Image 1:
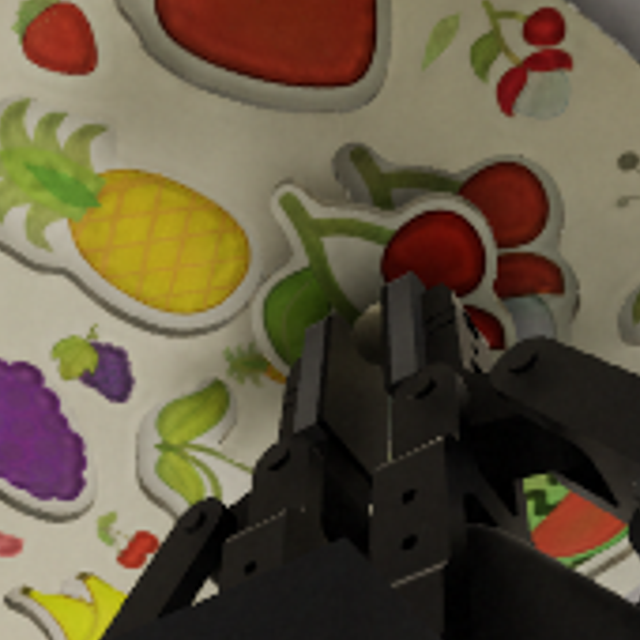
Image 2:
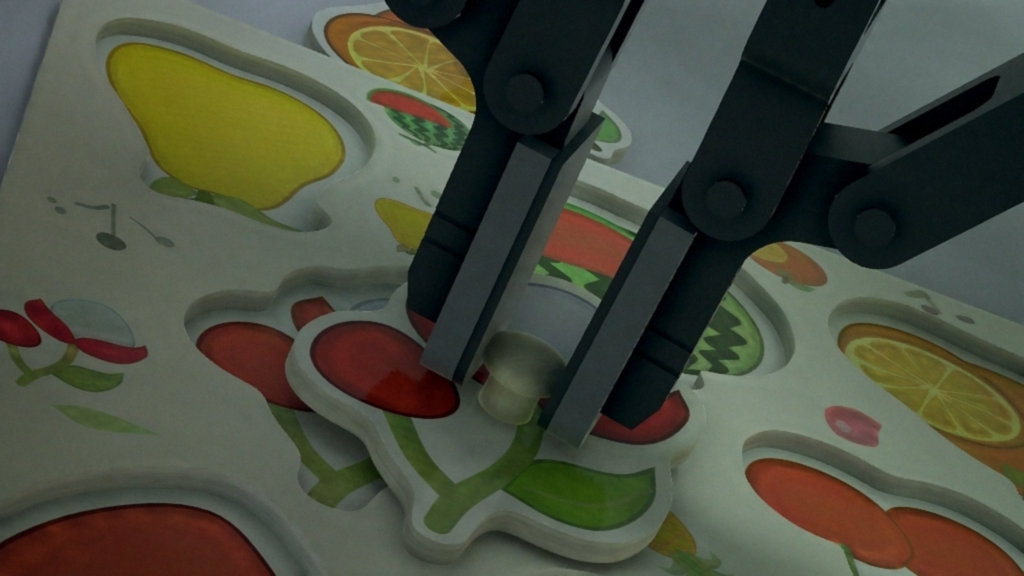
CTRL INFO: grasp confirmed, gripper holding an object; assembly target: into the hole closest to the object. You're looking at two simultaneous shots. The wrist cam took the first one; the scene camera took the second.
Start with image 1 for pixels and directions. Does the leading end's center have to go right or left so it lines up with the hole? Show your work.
Leading end at (385,323), hole at (448,287)
Gap along the axis ≈ 3.6 mm
Pushed straight in, it lands at (385,314)
Its miss has a component of 64.6 px left
Scale that way ≈ 4.59 px/mm
Offset = 64.6 / 4.59 = 14.1 mm
Answer: Right

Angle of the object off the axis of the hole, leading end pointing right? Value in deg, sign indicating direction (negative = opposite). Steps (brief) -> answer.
Leading end at (385,323)
10 mm back along its center line: (384,348)
If it were straight, that would be at (386,350)
The difference has a component of 1.7 px left
At about 4.8 px/mm, that's 1.7 / 4.8 = 0.4 mm
Its tail end leans asin(0.4 / 10) = 2° that way, so its leading end points right
Answer: 2

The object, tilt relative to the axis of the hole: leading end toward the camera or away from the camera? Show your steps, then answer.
Leading end at (385,323)
10 mm back along its center line: (384,348)
If it were straight, that would be at (386,350)
The difference has a component of 2.5 px toward the camera
At about 3.92 px/mm, that's 2.5 / 3.92 = 0.6 mm
Its tail end leans asin(0.6 / 10) = 3° that way, so its leading end points away from the camera
Answer: Away

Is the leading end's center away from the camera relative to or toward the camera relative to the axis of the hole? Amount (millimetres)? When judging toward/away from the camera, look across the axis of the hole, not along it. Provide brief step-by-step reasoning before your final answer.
Image 1: leading end at (385,323), hole at (448,287)
Image 2: leading end at (510,421), hole at (411,387)
Let g be the gap along the axis, d the offset away from image 1's camera, and s the offset to the right in image 1
s ≈ -14.1 mm
In image 1 it looks 6.1 mm out along the axis: 0.53 g + 0.85 d + 0.05 s = 6.1
In image 2 it looks 1.6 mm out along the axis: 0.88 g + 0.39 d + 0.27 s = 1.6
Solving: g = 3.6 mm, d = 5.8 mm
Answer: Away, 5.8 mm
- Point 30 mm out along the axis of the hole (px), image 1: (458,370)
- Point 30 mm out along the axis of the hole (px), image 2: (493,214)
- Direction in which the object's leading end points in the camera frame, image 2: [-0.38, 0.79, 0.49]
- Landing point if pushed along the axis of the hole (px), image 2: (500,441)
